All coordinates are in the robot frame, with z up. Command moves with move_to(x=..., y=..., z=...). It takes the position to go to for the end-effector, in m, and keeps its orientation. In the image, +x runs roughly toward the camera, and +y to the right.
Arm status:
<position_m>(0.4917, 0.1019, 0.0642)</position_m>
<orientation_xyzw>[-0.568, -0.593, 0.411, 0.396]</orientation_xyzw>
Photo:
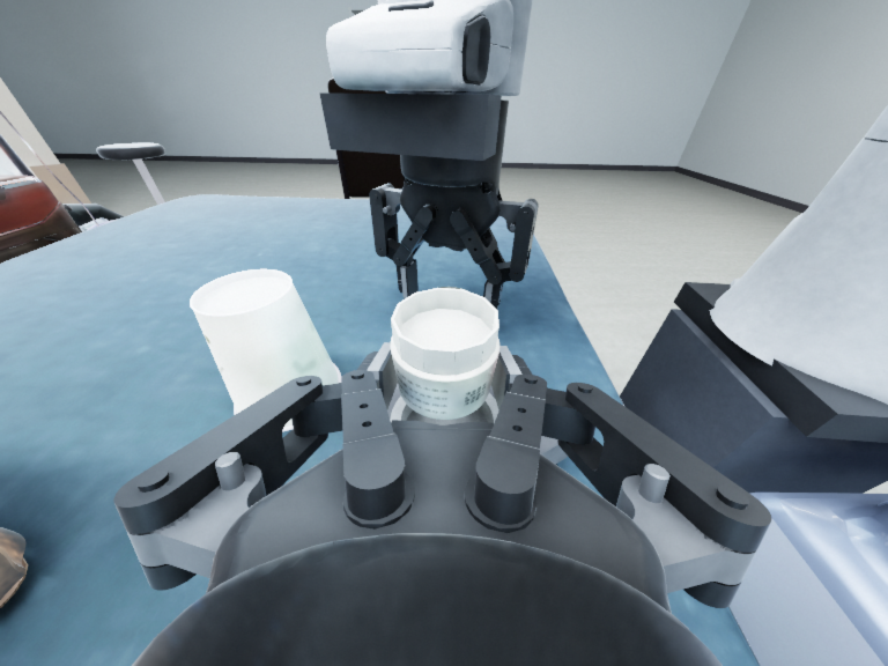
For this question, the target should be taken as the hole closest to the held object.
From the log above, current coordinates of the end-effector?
(0.4917, 0.1019, 0.0642)
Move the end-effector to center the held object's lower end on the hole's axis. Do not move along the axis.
move_to(x=0.4959, y=0.1043, z=0.0642)
